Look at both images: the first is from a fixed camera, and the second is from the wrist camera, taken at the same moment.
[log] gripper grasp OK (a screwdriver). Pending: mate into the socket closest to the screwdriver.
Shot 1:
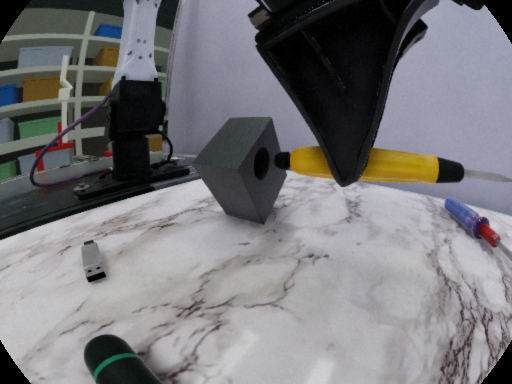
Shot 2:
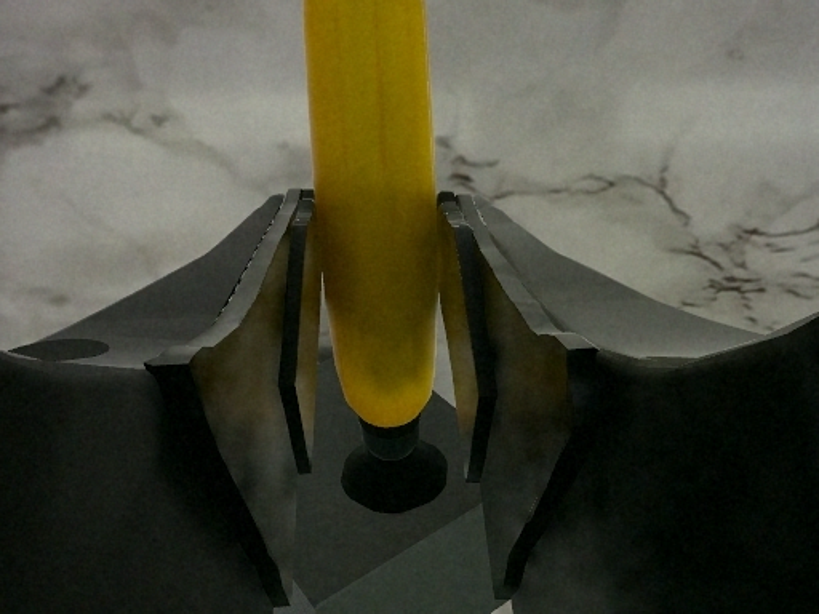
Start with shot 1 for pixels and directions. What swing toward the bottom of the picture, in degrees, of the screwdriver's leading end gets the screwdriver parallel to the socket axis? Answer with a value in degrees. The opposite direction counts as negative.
-5

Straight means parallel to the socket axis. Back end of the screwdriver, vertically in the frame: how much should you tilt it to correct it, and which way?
5°, down

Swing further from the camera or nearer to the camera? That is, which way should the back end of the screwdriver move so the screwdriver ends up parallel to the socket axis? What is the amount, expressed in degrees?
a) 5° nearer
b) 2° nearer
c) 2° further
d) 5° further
c

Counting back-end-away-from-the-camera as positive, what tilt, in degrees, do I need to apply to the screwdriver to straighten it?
2 degrees

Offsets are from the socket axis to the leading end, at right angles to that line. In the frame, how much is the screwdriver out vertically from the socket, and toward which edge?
3 mm, toward the top edge

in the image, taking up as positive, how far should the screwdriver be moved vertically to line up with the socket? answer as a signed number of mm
-3 mm
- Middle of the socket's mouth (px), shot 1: [262, 163]
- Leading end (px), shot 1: [276, 160]
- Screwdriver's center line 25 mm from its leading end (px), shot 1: [311, 161]
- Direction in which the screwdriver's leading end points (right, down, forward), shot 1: [-0.86, -0.08, 0.51]
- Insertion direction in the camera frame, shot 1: [-0.87, -0.17, 0.47]
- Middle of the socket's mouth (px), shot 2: [394, 471]
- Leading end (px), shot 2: [391, 446]
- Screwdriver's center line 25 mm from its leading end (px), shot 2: [386, 355]
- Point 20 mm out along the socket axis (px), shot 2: [389, 401]
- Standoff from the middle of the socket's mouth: 11 mm
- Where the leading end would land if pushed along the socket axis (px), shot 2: [394, 482]
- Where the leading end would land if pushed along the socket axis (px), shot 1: [262, 159]

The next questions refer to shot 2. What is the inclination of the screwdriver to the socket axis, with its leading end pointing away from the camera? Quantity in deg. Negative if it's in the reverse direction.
5

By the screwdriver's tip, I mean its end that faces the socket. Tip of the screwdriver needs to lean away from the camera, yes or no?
No

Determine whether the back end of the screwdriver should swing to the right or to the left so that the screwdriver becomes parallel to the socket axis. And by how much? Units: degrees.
Left, 1°

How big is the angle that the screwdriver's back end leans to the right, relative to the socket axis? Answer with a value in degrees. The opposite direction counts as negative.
1
